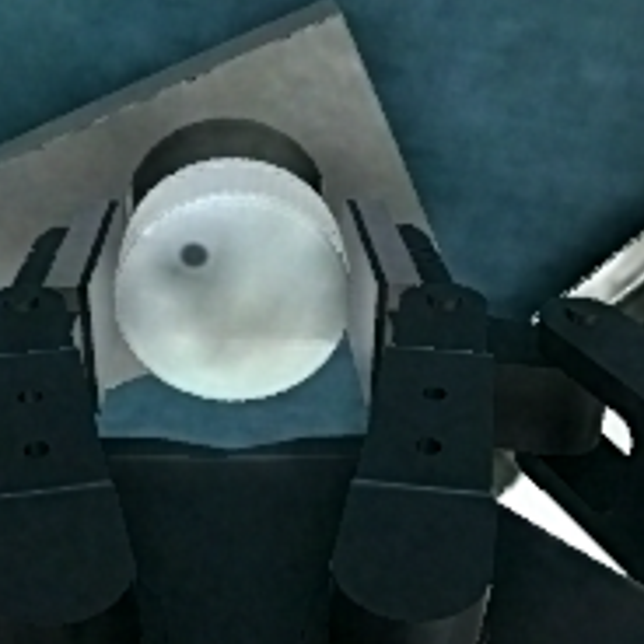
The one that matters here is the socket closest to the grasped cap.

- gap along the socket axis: 20.7 mm
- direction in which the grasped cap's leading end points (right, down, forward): [-0.05, -0.30, 0.95]
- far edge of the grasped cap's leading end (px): (236, 354)
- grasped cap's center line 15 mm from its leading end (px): (233, 298)
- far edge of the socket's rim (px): (230, 296)

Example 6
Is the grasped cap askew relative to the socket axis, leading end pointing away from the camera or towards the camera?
away

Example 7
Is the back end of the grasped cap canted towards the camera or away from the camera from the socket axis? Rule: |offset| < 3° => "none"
towards
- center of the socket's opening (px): (227, 211)
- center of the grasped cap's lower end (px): (232, 260)
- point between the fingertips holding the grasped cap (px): (232, 261)
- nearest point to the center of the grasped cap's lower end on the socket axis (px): (229, 262)
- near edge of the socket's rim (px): (223, 117)
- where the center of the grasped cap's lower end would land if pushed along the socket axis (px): (230, 210)
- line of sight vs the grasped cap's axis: 26°
